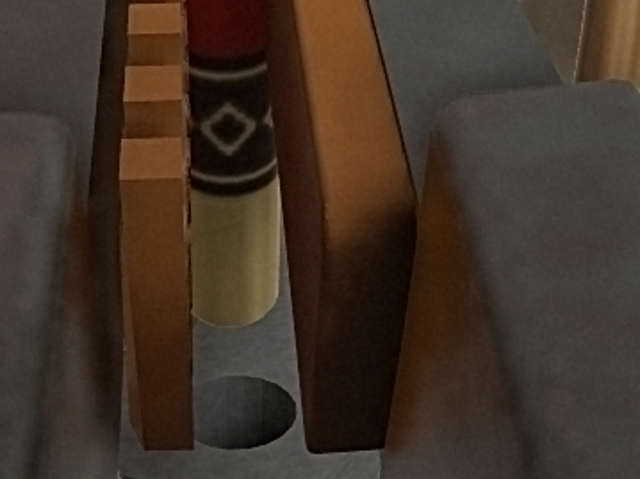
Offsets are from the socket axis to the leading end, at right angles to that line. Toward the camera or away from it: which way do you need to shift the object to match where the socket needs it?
Toward
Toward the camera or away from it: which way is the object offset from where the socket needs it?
Away
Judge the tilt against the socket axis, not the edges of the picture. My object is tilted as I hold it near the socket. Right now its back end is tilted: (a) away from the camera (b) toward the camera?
b
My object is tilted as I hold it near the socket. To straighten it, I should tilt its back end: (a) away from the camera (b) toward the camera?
a
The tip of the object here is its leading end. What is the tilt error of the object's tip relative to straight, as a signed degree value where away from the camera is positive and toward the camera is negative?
+11°
